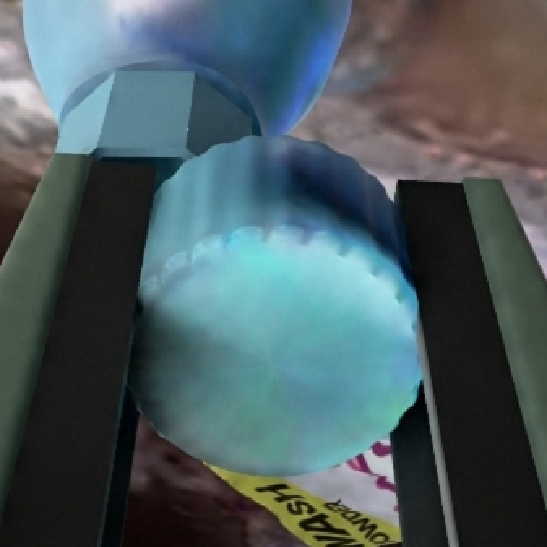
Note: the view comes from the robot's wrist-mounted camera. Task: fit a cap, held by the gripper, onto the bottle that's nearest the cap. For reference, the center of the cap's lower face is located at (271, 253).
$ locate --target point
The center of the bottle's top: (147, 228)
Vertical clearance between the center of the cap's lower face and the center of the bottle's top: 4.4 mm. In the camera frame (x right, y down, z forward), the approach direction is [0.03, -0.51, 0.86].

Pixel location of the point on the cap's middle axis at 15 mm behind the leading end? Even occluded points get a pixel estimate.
(273, 335)
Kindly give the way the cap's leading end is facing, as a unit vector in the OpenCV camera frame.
[0.02, -0.36, 0.93]
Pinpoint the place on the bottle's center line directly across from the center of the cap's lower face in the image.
(143, 254)
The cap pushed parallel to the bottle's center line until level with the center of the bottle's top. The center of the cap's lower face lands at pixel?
(271, 227)
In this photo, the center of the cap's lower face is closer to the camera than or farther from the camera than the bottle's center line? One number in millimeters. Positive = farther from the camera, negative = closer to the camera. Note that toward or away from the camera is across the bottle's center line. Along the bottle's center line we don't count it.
-2
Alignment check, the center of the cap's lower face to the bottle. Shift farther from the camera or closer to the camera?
Farther
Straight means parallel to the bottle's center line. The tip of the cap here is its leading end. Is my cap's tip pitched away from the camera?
Yes.
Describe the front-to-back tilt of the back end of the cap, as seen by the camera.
Leaning toward the camera
